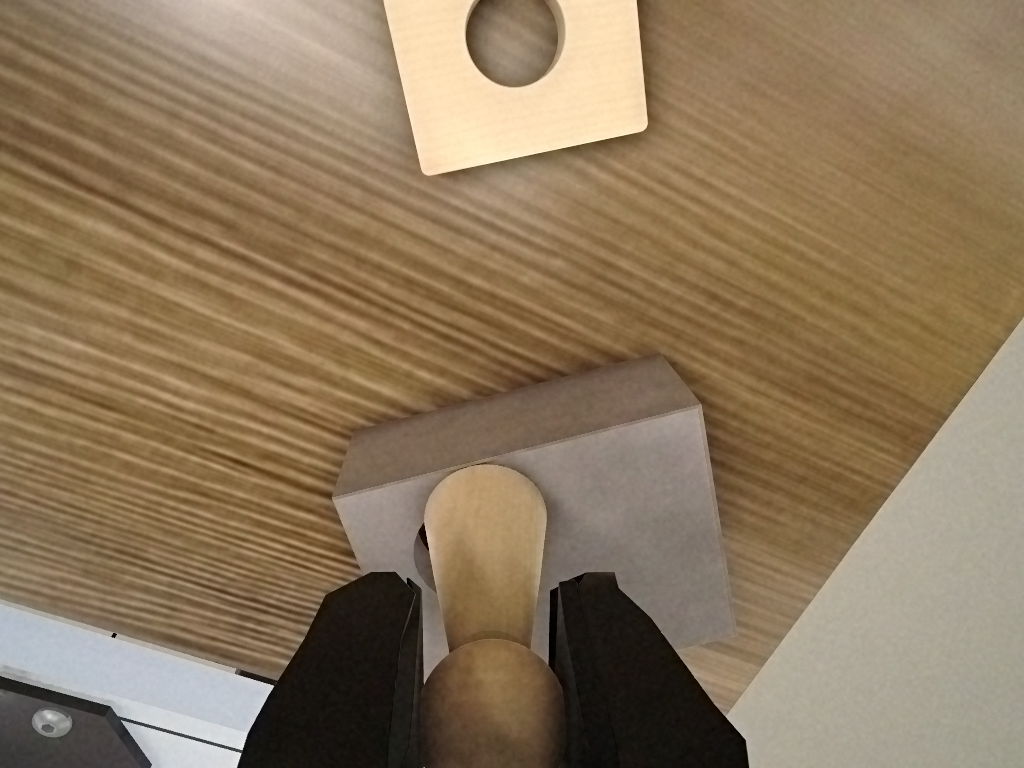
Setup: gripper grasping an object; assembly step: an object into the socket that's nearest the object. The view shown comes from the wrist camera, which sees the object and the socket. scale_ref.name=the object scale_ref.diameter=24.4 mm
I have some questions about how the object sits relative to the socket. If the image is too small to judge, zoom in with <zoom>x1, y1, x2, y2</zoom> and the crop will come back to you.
<zoom>160, 148, 780, 768</zoom>
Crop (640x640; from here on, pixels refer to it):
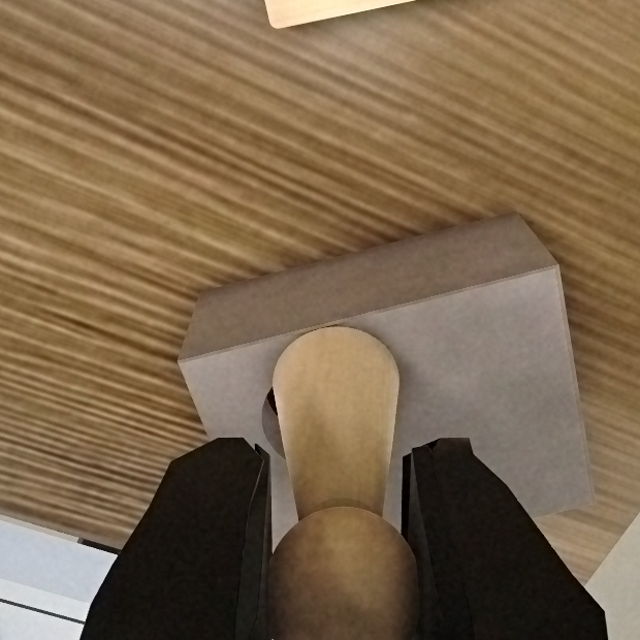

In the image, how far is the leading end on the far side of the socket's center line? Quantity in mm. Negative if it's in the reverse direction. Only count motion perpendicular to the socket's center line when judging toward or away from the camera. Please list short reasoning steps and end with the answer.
Leading end at [336, 382], socket at [328, 417]
Gap along the axis ≈ 0.8 mm
Pushed straight in, it lands at [336, 379]
Its miss has a component of 37.1 px toward the camera
Scale that way ≈ 4.31 px/mm
Offset = 37.1 / 4.31 = 8.6 mm
Answer: -8.6

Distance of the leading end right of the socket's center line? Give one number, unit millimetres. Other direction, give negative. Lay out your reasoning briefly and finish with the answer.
Leading end at [336, 382], socket at [328, 417]
Gap along the axis ≈ 0.8 mm
Pushed straight in, it lands at [336, 379]
Its miss has a component of 9.3 px right
Scale that way ≈ 5.09 px/mm
Offset = 9.3 / 5.09 = 1.8 mm
Answer: 1.8

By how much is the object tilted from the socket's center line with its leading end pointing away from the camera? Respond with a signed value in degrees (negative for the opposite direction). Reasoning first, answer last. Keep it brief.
Leading end at [336, 382]
50 mm back along its center line: [342, 590]
If it were straight, that would be at [348, 594]
The difference has a component of 4.3 px toward the camera
At about 5.81 px/mm, that's 4.3 / 5.81 = 0.7 mm
Its back end leans asin(0.7 / 50) = 1° that way, so its leading end points away from the camera
Answer: 1
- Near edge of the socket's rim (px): [325, 359]
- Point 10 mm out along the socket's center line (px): [329, 449]
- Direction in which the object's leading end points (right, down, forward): [-0.05, -0.36, 0.93]
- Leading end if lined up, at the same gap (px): [328, 419]
